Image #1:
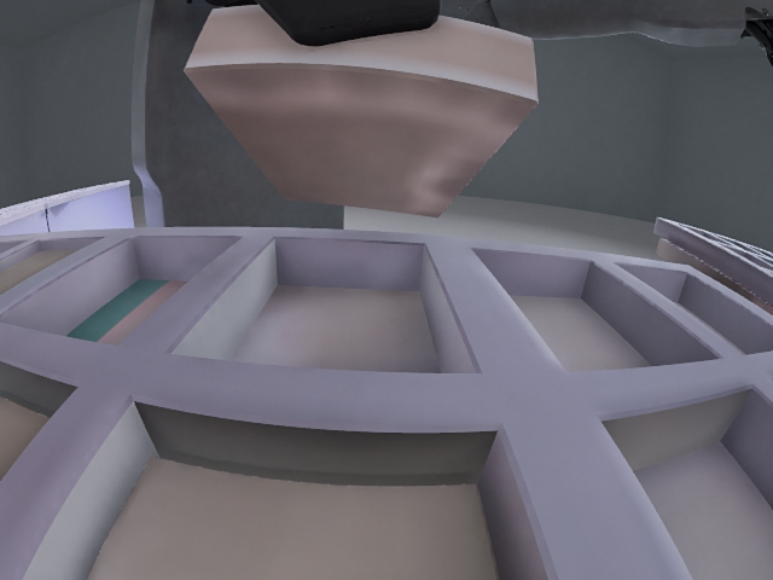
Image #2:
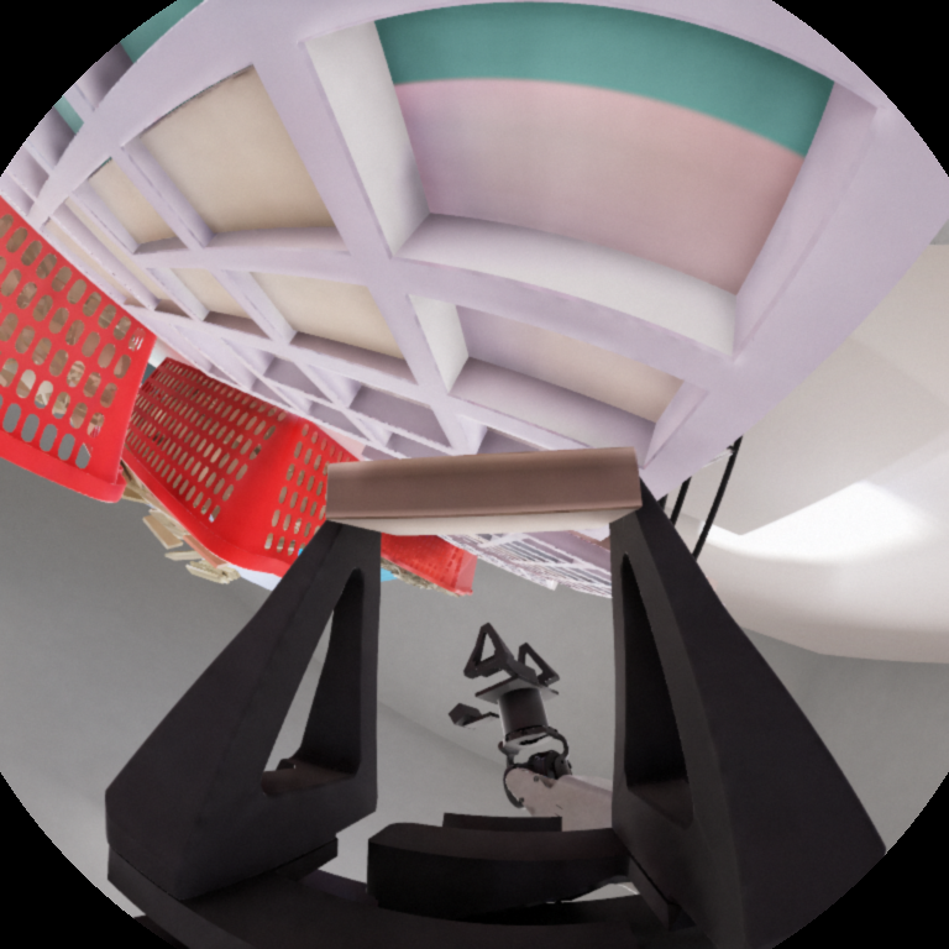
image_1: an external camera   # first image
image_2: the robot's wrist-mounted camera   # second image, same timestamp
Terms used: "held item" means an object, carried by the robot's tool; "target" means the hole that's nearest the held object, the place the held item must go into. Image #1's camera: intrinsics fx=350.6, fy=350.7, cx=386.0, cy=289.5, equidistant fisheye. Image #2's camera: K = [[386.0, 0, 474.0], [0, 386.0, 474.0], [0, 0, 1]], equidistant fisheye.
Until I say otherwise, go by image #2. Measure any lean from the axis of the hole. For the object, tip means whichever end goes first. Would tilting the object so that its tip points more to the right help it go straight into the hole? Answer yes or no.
yes

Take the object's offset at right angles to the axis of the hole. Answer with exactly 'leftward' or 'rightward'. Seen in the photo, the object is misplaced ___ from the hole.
leftward

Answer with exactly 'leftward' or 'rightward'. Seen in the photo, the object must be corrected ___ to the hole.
rightward

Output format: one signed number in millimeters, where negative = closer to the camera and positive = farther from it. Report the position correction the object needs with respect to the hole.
-4

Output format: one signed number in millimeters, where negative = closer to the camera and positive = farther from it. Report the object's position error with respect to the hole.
4
